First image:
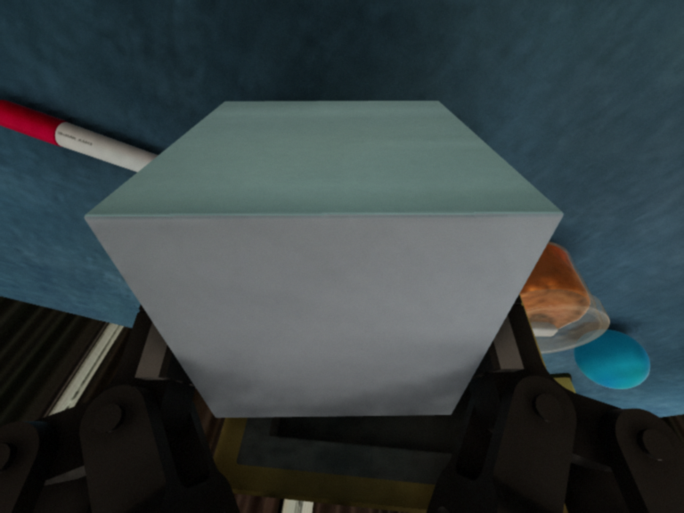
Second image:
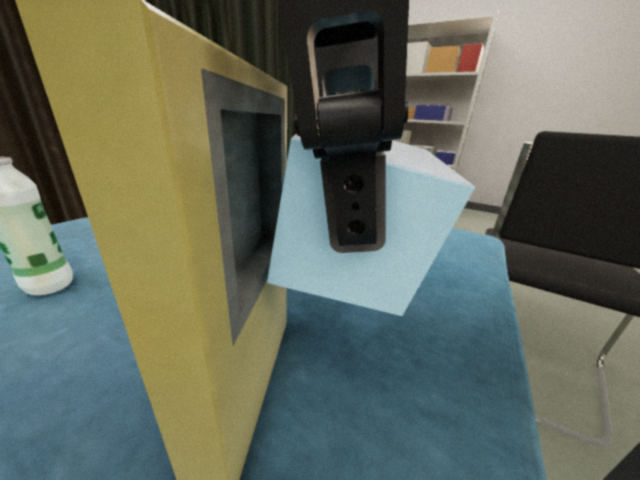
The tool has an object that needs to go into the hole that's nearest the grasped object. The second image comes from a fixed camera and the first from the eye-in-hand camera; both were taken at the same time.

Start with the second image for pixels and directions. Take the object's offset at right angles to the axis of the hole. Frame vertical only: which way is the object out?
Toward the top

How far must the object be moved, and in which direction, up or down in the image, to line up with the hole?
4.4 mm down

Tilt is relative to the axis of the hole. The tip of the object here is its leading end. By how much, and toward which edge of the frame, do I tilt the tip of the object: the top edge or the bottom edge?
9.7° toward the bottom edge

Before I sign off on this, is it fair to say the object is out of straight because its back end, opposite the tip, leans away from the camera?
Yes

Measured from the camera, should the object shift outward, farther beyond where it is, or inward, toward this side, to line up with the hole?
Inward
